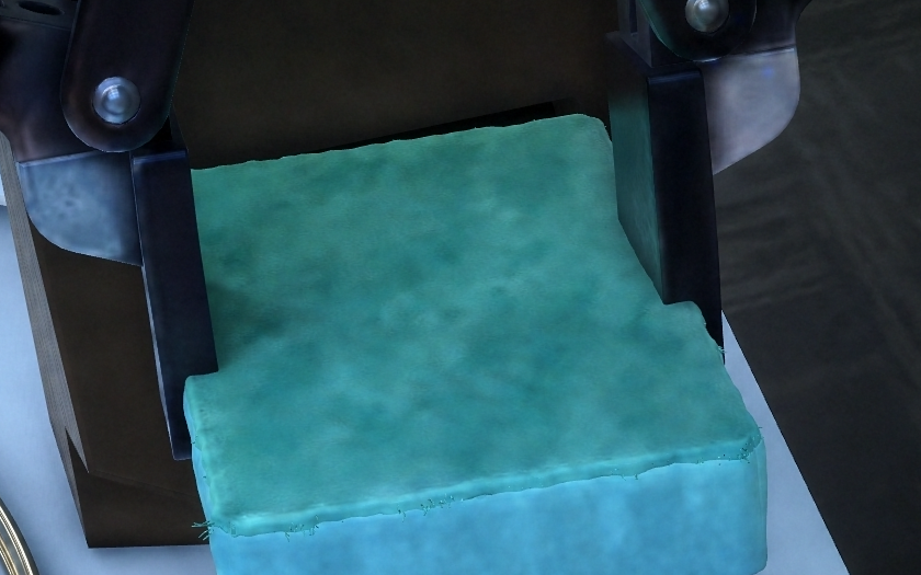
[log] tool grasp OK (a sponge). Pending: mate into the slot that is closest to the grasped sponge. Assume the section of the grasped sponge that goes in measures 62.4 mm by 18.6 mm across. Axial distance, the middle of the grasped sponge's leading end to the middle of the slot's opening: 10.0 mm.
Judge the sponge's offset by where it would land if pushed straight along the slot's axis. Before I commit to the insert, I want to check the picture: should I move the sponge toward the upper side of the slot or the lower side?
Move it toward the lower side in the picture.
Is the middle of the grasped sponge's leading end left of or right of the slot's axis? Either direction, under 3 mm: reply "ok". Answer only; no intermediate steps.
ok
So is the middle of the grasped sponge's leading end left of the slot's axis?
yes
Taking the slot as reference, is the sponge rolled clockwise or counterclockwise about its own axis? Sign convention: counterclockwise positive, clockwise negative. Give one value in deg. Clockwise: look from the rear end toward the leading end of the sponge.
-3
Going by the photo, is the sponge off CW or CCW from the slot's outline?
It's off 3° CW.
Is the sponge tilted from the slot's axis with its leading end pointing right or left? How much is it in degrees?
2° right
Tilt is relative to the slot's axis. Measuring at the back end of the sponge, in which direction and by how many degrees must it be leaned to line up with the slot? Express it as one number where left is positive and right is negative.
-2°
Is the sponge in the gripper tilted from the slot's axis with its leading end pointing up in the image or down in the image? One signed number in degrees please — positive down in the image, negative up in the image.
-21
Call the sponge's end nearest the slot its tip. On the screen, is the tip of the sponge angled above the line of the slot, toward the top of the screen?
Yes
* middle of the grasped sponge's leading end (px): (373, 194)
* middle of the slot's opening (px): (369, 211)
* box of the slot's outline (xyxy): [128, 103, 600, 331]
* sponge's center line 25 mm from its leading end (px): (407, 289)
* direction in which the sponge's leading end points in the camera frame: [-0.20, -0.51, 0.84]
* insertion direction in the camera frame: [-0.24, -0.17, 0.96]
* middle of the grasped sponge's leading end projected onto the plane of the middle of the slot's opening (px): (358, 184)
